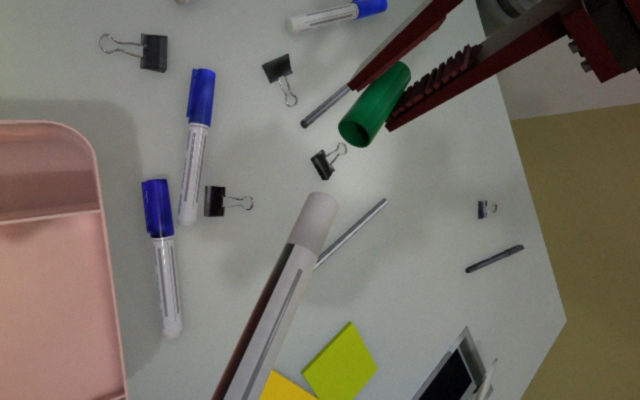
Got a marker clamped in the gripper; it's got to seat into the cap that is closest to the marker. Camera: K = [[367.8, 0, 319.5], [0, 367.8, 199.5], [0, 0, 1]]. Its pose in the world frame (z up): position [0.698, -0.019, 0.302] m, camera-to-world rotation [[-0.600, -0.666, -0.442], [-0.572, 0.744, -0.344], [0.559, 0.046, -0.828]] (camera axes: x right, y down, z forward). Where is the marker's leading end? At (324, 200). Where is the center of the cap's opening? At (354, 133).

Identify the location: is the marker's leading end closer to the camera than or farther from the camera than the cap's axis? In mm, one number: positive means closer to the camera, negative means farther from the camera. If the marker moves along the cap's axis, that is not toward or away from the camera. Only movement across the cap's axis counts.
-6

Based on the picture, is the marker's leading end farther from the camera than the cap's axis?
Yes

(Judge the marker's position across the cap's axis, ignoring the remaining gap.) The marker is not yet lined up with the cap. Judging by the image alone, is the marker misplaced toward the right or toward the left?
Toward the right

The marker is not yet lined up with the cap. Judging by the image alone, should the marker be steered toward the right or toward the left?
Toward the left

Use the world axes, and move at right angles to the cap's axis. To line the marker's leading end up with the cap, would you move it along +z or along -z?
+z

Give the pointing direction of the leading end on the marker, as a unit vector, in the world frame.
[0.11, -0.97, -0.22]

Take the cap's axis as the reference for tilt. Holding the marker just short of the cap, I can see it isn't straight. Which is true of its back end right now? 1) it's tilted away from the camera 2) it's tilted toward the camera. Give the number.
2

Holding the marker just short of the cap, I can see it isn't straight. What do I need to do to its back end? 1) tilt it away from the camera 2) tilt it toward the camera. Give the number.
1
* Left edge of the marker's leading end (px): (309, 193)
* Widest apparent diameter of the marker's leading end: 33 px
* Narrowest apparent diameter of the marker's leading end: 16 px
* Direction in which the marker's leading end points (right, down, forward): [0.37, -0.81, 0.47]
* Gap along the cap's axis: 31 mm
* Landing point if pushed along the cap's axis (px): (360, 147)
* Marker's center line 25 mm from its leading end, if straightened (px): (289, 250)
